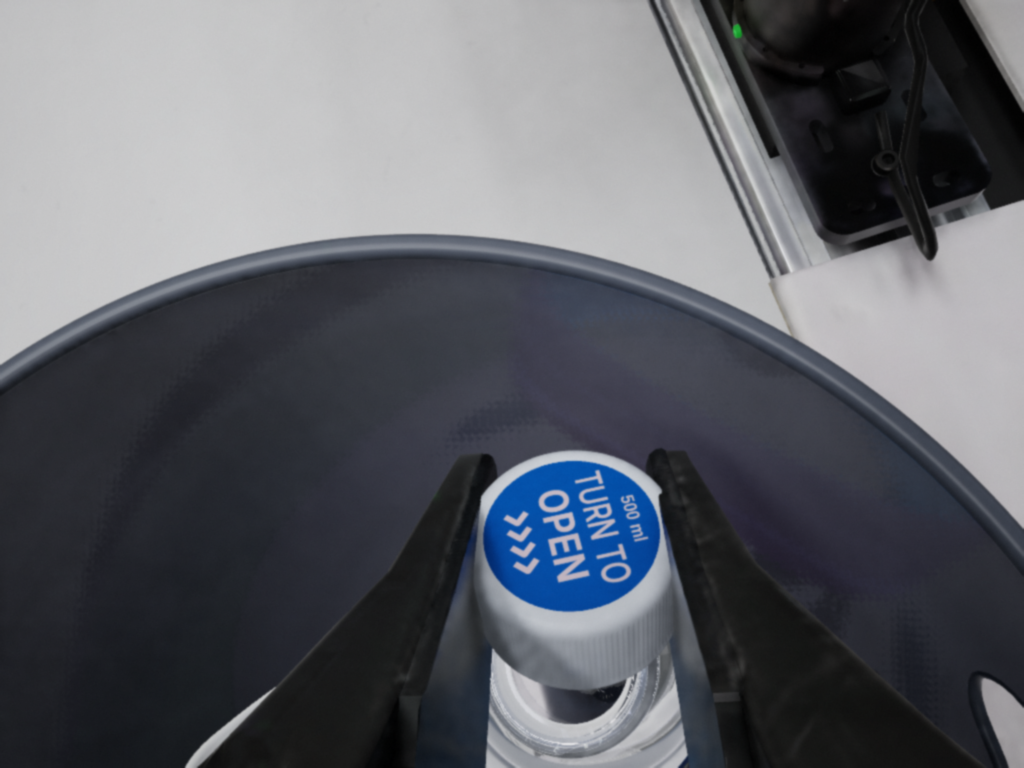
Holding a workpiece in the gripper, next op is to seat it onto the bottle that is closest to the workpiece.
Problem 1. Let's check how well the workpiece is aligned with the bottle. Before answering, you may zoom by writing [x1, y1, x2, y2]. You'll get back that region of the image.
[280, 238, 810, 768]
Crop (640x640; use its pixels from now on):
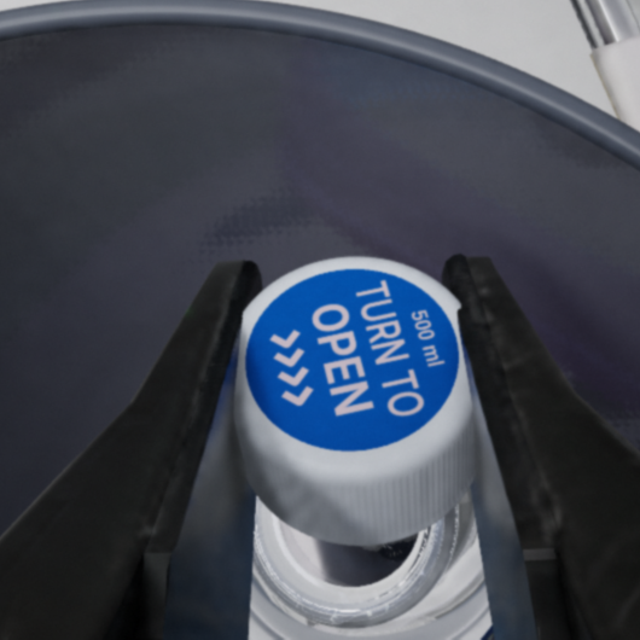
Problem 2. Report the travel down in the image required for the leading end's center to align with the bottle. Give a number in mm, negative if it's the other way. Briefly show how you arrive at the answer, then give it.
Leading end at (359, 426), bottle at (341, 516)
Gap along the axis ≈ 10.4 mm
Pushed straight on, it lands at (362, 429)
Its miss has a component of 87.5 px up in the image
Scale that way ≈ 7.76 px/mm
Offset = 87.5 / 7.76 = 11.3 mm
Answer: 11.3
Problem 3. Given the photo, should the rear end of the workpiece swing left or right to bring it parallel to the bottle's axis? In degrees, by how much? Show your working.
Leading end at (359, 426)
10 mm back along its center line: (354, 384)
If it were straight, that would be at (356, 422)
The difference has a component of 1.4 px left
At about 8.5 px/mm, that's 1.4 / 8.5 = 0.2 mm
Its rear end leans asin(0.2 / 10) = 1° that way, so its leading end points right
Answer: Right, 1 degree
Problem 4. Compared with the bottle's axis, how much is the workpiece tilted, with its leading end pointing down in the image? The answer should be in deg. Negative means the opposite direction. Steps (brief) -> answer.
Leading end at (359, 426)
10 mm back along its center line: (354, 384)
If it were straight, that would be at (356, 422)
The difference has a component of 39.2 px up in the image
At about 8.67 px/mm, that's 39.2 / 8.67 = 4.5 mm
Its rear end leans asin(4.5 / 10) = 27° that way, so its leading end points down in the image
Answer: 27
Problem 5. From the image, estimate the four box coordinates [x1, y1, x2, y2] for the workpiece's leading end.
[238, 323, 485, 546]
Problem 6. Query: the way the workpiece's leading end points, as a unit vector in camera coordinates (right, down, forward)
[0.12, 0.67, 0.73]
